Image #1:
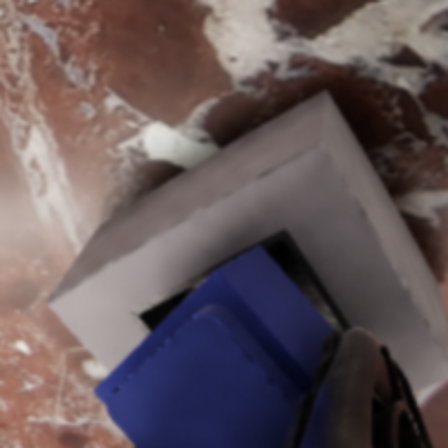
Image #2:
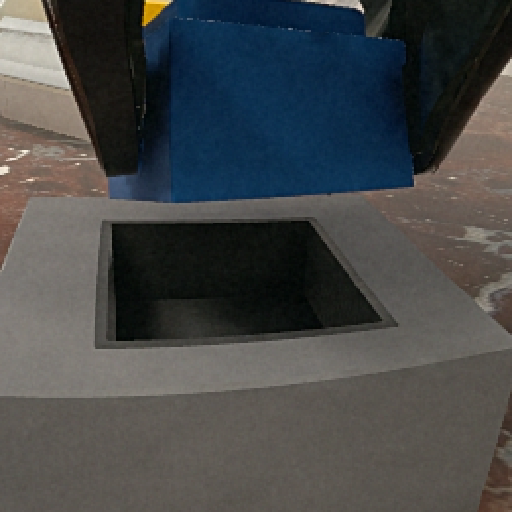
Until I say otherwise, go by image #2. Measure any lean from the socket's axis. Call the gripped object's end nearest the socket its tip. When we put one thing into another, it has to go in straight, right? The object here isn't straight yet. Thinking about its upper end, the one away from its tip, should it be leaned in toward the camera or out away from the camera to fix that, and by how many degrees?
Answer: In toward the camera, 19 degrees.
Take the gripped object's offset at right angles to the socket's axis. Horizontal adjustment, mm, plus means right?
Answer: -2.6 mm
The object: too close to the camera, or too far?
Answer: Too far
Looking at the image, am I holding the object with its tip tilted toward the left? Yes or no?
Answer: No
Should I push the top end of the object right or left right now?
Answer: Right
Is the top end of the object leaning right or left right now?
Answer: Left
